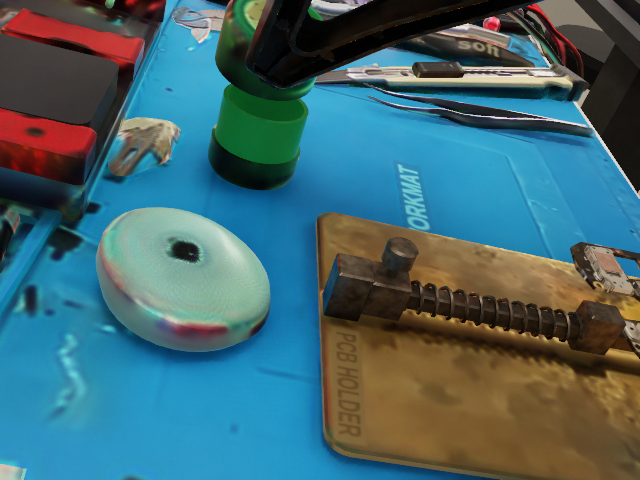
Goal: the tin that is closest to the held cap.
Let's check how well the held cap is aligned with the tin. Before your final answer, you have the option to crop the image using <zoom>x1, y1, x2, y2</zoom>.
<zoom>180, 0, 350, 170</zoom>
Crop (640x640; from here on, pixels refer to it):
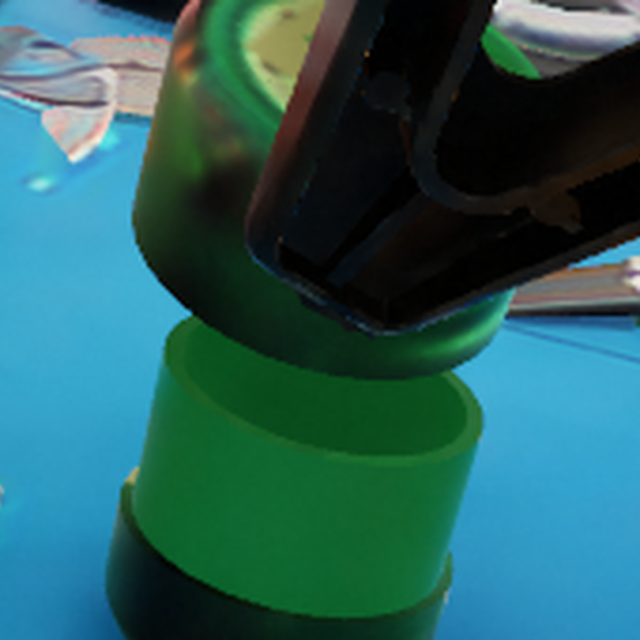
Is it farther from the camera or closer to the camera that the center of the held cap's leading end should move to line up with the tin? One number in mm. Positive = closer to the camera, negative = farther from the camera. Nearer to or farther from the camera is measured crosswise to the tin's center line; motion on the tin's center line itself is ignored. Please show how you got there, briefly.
Lower end at [322, 255], tin at [325, 382]
Gap along the axis ≈ 10.2 mm
Pushed straight on, it lands at [293, 373]
Its miss has a component of 0.6 px farther from the camera
Scale that way ≈ 5.34 px/mm
Offset = 0.6 / 5.34 = 0.1 mm
Answer: 0.1
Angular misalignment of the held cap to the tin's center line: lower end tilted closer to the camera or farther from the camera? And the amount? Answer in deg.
11° farther
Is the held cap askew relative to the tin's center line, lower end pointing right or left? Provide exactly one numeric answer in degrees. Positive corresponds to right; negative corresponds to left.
-3
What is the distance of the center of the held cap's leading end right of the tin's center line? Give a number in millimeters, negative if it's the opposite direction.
-2.7
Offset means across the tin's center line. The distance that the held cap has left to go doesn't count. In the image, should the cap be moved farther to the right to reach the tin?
Yes
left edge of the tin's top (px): [163, 338]
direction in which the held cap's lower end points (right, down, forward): [-0.30, 0.64, 0.71]
